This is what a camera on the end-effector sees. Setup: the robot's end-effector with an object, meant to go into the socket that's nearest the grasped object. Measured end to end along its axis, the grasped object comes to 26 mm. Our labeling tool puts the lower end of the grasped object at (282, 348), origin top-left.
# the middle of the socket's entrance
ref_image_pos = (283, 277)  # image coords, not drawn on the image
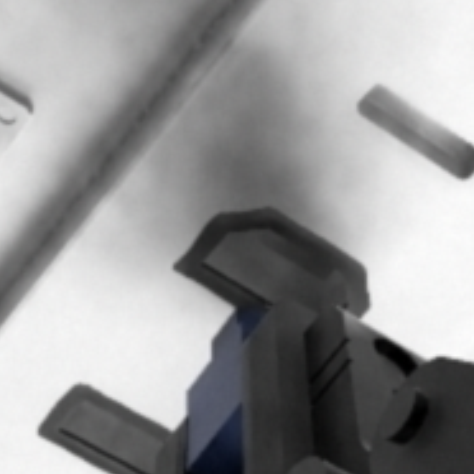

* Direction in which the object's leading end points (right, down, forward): [-0.07, -0.54, 0.84]
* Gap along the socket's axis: 5.1 mm
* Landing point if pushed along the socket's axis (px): (285, 322)
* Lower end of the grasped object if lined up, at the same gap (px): (280, 302)
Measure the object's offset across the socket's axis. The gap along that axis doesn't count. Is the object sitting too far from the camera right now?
Yes
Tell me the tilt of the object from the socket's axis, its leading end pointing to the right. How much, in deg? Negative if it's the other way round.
-6
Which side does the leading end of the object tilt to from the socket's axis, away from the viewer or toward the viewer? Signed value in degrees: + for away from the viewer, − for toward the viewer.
7
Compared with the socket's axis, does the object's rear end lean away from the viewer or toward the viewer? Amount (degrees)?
Toward, 7°
